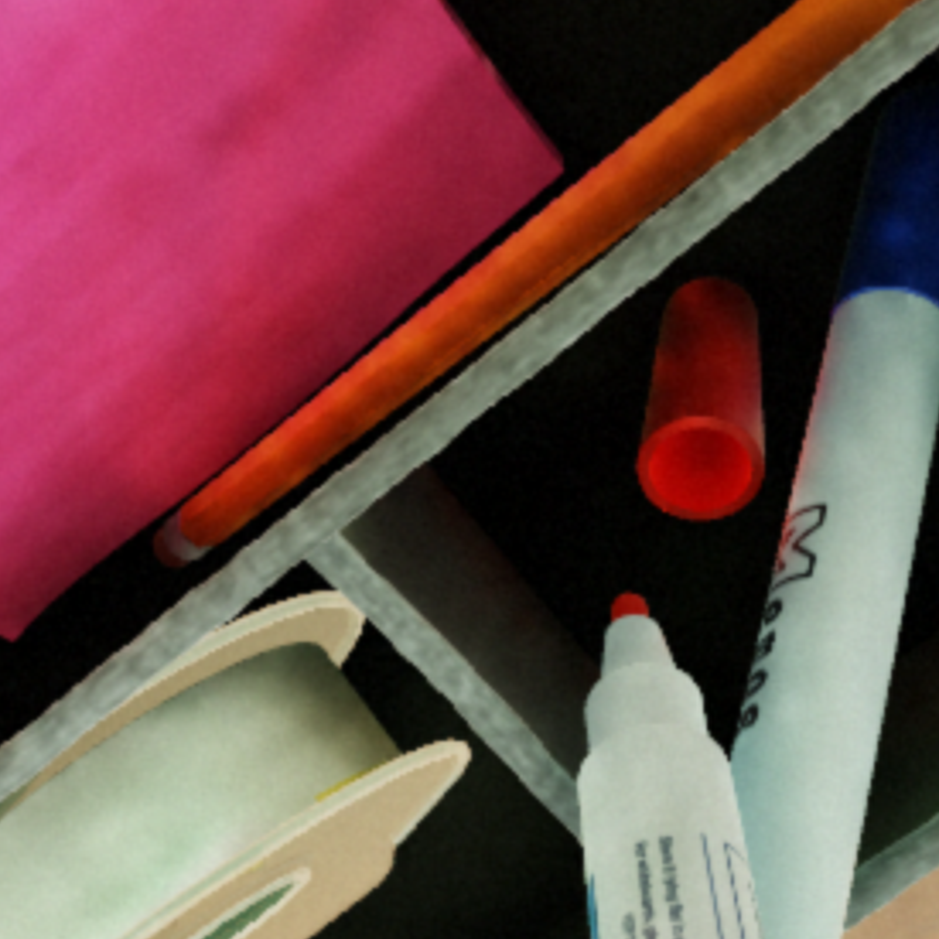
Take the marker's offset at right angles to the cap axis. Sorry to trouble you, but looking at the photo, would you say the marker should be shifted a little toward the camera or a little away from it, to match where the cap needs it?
away

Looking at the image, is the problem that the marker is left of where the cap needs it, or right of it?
It's left of it.

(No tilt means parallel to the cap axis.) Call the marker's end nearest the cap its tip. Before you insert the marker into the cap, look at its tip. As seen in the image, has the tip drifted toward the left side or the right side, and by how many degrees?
The left side, 8 degrees

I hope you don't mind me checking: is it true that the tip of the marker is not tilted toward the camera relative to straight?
Yes

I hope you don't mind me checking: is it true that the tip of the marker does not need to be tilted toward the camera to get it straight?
No
